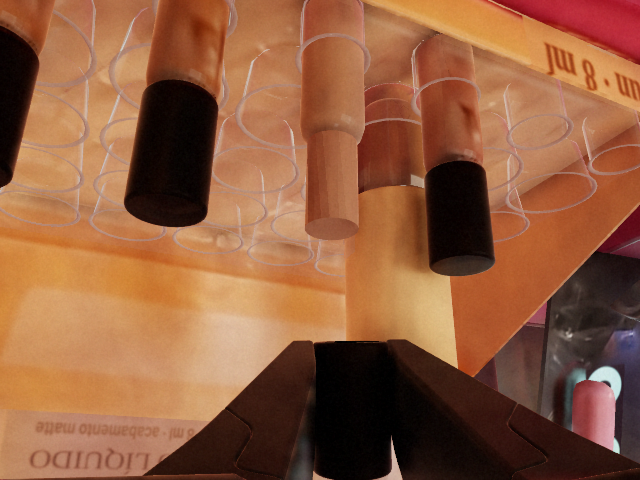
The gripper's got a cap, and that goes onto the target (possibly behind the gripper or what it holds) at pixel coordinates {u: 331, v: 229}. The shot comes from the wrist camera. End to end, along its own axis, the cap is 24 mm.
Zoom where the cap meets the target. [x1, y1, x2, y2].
[180, 140, 520, 480]
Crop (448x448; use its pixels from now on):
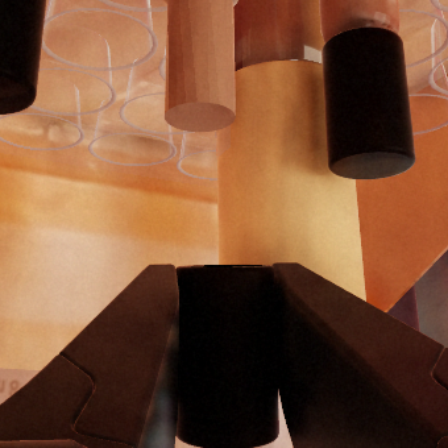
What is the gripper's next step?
Tilt the cap's tail end 15 deg closer to the camera, pivoting on its leading end. Move the cap 3.6 mm left and 4.3 mm closer to the camera. Then push it straight on.
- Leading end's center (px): (224,265)
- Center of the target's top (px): (199,117)
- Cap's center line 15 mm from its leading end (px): (226,371)
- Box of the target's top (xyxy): [164, 102, 235, 132]
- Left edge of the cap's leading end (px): (174,266)
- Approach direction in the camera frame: [0.01, -0.92, 0.40]
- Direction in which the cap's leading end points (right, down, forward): [-0.01, -0.99, 0.16]
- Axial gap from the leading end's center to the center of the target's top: 22.0 mm
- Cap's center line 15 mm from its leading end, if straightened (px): (225,372)
